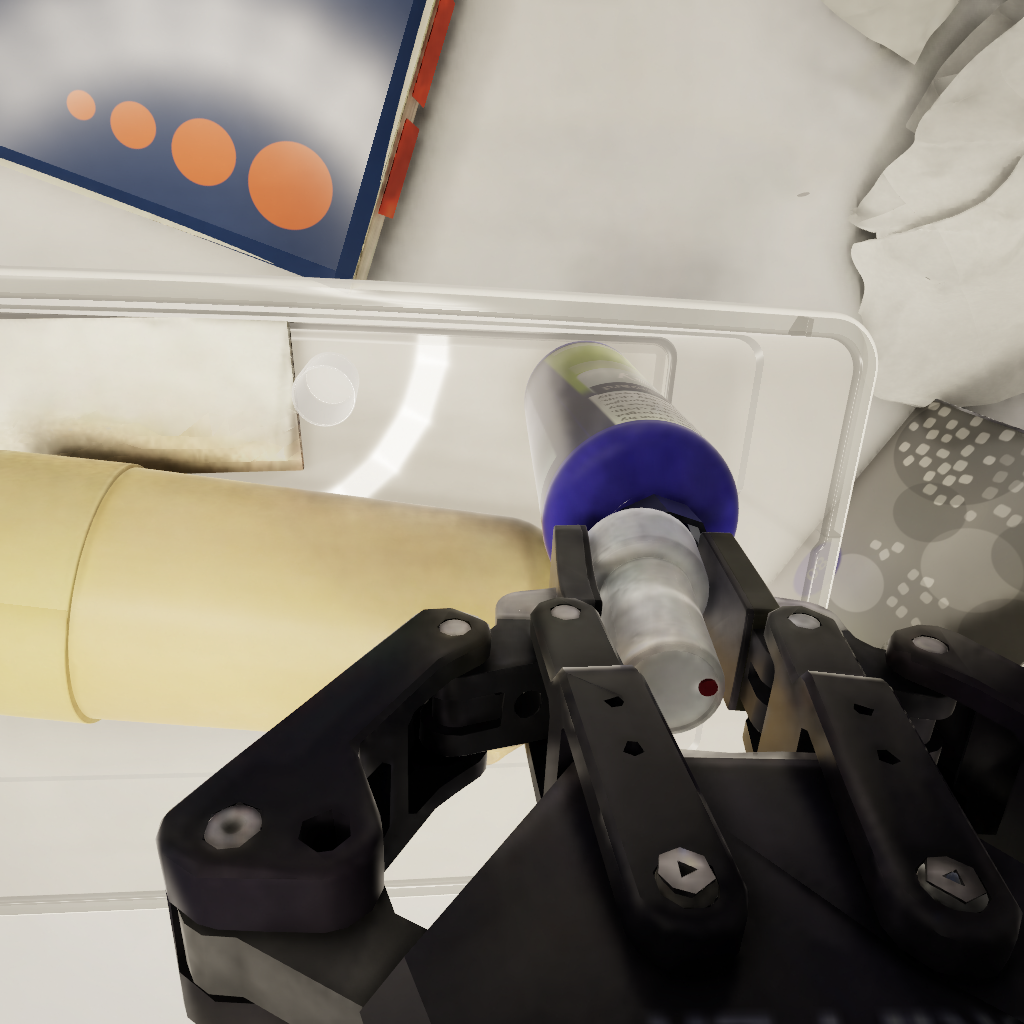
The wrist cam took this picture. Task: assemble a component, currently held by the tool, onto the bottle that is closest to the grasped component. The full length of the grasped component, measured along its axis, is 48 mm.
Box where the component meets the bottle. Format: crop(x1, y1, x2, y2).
crop(490, 460, 770, 740)
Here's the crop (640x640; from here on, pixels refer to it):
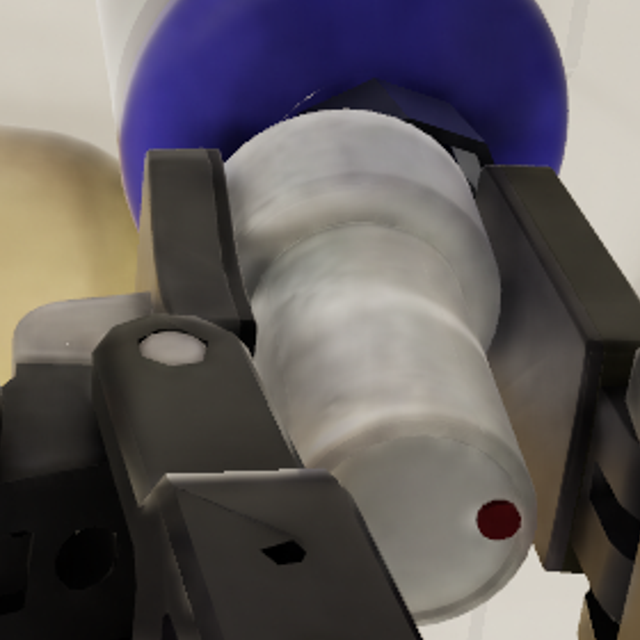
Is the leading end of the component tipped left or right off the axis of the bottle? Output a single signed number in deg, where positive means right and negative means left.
6
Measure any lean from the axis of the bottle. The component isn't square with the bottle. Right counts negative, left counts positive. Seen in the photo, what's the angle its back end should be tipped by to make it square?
-6°
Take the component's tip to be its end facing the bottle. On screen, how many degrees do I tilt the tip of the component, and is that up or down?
2°, down
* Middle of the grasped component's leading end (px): (334, 238)
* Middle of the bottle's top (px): (404, 224)
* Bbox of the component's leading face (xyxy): [193, 107, 475, 360]
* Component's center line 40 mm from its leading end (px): (414, 468)
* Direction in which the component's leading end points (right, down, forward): [-0.01, -0.39, 0.92]
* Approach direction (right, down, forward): [-0.11, -0.35, 0.93]
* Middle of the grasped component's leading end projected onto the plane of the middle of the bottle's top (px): (328, 229)
